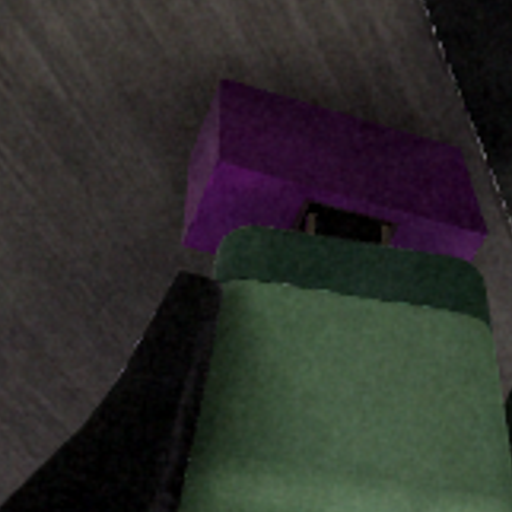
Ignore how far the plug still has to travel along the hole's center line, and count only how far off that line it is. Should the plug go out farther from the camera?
Yes
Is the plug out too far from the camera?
No
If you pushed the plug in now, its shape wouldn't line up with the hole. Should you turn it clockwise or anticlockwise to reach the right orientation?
Turn it clockwise.
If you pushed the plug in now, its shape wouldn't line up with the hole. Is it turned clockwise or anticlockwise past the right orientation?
It's turned anticlockwise past it.
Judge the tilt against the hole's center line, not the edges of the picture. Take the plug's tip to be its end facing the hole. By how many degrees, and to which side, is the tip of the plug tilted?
6.5° to the right
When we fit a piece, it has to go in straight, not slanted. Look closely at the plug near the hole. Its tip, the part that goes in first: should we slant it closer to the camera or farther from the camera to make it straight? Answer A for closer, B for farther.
A
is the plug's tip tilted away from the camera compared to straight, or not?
yes
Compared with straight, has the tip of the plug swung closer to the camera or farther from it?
farther
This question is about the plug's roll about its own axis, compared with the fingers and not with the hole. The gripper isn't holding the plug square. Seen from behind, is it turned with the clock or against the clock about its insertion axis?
It's turned against the clock.
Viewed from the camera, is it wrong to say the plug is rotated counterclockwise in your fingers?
No
